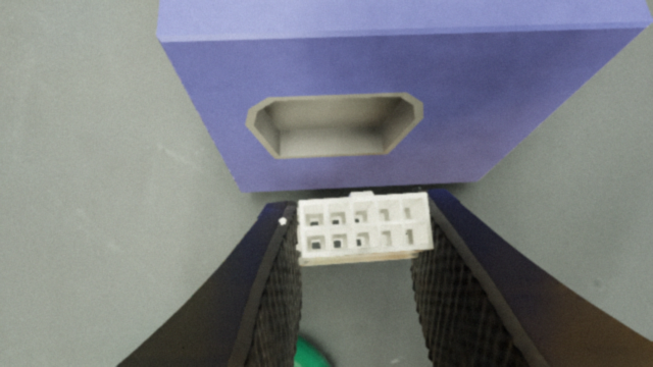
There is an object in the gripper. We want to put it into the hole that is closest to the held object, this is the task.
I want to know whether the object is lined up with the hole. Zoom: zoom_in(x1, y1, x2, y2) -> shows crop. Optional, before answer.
zoom_in(190, 40, 500, 350)
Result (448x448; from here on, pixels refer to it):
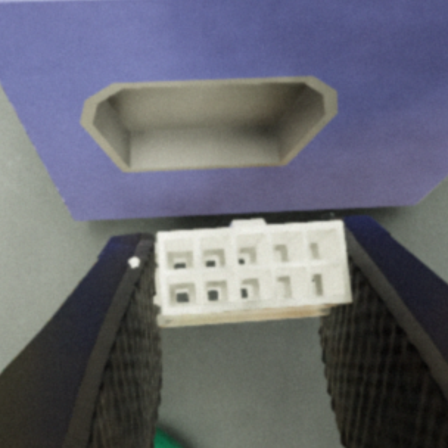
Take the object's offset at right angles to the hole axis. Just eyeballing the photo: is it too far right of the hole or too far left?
It's too far right.
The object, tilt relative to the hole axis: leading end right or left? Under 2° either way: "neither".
neither
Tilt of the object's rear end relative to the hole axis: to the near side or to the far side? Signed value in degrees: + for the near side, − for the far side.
-7.4
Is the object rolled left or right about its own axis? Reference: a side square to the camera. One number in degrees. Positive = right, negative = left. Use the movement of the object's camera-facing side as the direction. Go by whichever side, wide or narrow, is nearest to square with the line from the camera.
6.7
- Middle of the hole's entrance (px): [208, 131]
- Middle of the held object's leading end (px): [239, 233]
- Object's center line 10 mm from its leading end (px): [245, 306]
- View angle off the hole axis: 63.2°
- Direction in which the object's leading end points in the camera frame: [-0.07, -0.98, 0.21]
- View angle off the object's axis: 80.7°
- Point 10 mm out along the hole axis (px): [213, 194]
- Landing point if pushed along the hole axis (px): [230, 129]
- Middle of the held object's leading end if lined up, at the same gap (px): [216, 235]
